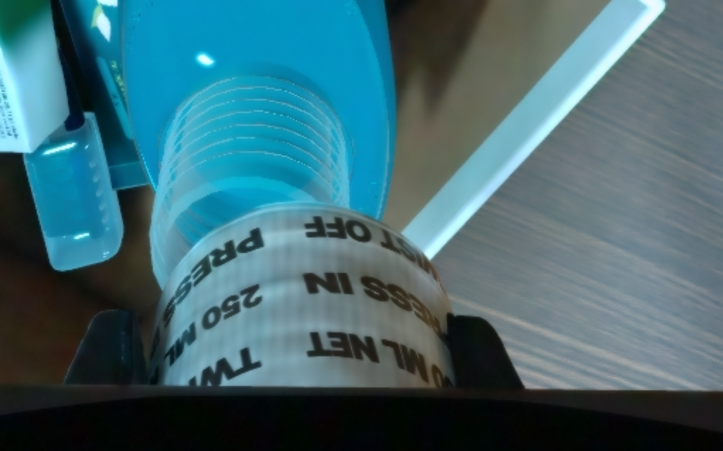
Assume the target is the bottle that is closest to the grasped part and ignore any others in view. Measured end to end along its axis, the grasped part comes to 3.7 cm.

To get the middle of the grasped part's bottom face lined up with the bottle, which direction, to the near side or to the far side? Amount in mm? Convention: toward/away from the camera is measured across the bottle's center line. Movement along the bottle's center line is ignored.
Far side, 0.4 mm
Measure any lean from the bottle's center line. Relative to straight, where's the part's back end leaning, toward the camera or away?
It's leaning toward the camera.
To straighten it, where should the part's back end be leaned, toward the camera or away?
It should be leaned away from the camera.
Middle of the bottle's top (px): (249, 259)
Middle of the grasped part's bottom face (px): (303, 313)
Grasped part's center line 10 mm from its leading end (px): (303, 368)
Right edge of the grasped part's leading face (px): (441, 318)
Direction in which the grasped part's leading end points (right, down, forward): [0.00, -0.55, 0.83]
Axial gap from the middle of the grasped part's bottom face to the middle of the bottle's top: 10.5 mm
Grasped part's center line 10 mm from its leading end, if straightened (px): (302, 372)
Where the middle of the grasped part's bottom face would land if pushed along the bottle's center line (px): (303, 259)
